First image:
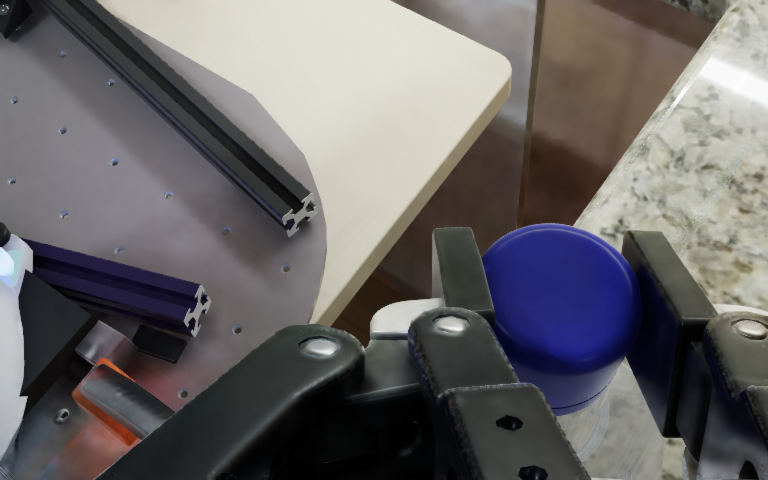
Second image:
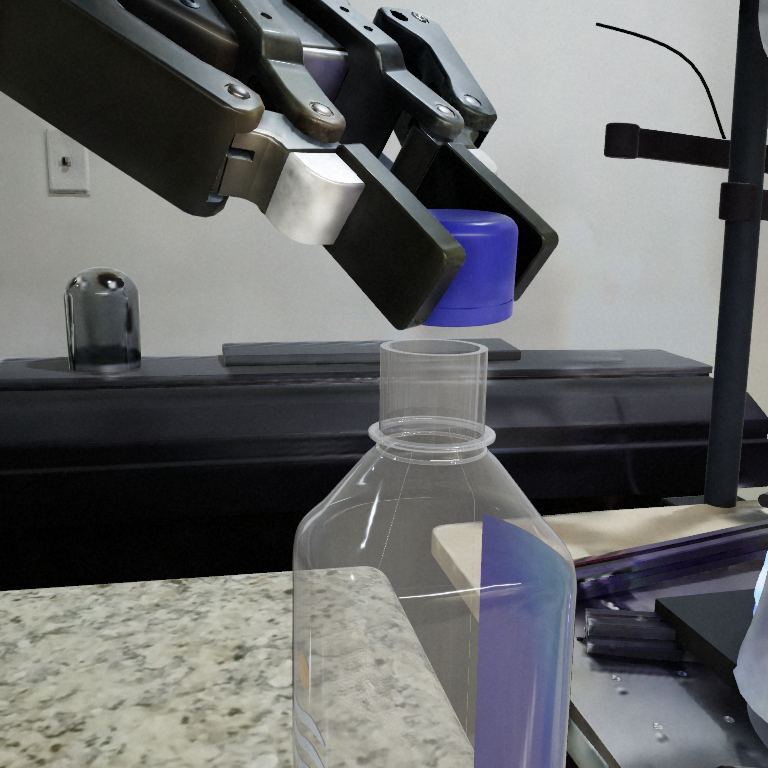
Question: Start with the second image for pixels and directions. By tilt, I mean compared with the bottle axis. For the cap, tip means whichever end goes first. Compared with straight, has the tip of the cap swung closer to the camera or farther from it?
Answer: farther
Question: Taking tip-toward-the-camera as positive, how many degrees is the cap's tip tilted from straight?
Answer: -6.7 degrees
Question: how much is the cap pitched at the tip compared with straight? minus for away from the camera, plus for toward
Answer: -6.7°
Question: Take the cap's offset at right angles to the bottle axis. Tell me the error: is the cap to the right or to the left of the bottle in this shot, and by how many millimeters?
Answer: To the right, 2.9 millimeters
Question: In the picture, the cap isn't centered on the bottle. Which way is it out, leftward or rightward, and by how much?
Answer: Rightward, 2.9 mm
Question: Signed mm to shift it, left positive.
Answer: 2.9 mm
